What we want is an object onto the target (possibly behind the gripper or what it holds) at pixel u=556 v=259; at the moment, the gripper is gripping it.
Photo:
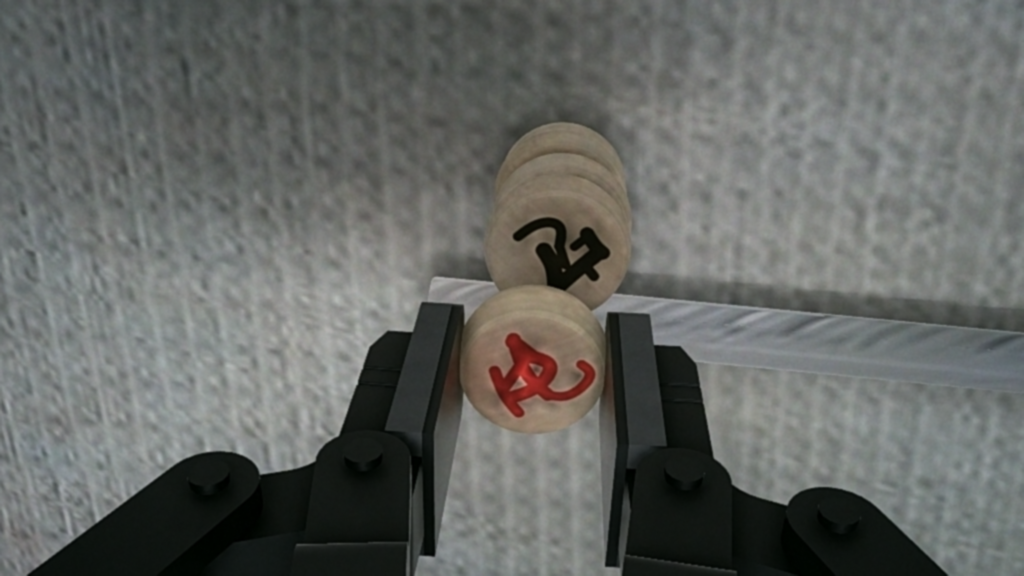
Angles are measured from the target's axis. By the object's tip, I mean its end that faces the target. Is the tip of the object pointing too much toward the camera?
Yes
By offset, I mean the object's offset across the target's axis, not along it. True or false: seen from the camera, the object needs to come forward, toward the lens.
True
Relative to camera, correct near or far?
Near
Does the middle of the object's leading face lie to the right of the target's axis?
No
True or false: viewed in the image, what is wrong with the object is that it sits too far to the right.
False
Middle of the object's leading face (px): (534, 342)
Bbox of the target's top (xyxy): [487, 193, 626, 322]
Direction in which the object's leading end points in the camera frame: [0.06, -0.47, 0.88]
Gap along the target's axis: 3.8 mm
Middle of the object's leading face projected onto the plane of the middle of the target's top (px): (535, 332)
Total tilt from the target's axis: 3.9°
